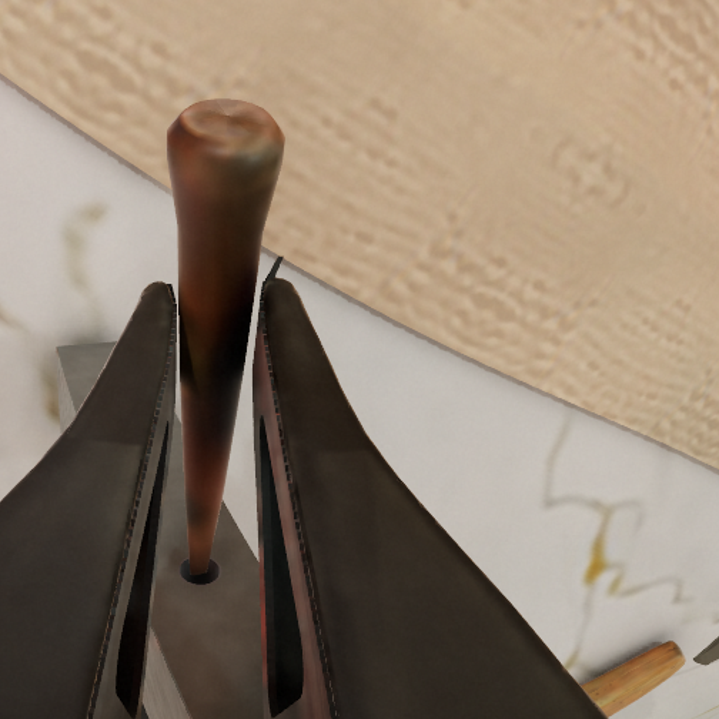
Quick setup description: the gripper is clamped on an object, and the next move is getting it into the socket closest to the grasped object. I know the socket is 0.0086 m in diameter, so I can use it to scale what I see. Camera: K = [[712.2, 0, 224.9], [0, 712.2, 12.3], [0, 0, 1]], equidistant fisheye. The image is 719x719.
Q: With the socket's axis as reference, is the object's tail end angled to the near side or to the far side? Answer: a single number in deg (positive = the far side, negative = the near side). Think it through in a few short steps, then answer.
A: If it were straight, the object would be seen about 39° from end-on
It's seen about 27° from end-on
Its tail end leans 39 - 27 = 12° to the near side, so its leading end points to the far side
Answer: -12

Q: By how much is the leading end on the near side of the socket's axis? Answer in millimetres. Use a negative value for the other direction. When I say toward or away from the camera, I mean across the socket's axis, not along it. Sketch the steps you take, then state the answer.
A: Leading end at (198, 573), socket at (199, 570)
Gap along the axis ≈ 1.5 mm
Pushed straight in, it lands at (198, 577)
Its miss has a component of 7.1 px to the near side
Scale that way ≈ 3.28 px/mm
Offset = 7.1 / 3.28 = 2.2 mm
Answer: +2.2

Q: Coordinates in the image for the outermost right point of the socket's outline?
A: (219, 571)

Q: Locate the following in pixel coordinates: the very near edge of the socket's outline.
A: (198, 584)

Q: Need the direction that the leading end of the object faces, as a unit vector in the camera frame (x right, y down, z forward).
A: [-0.06, 0.95, 0.30]

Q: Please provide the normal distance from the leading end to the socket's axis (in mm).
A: 2.2
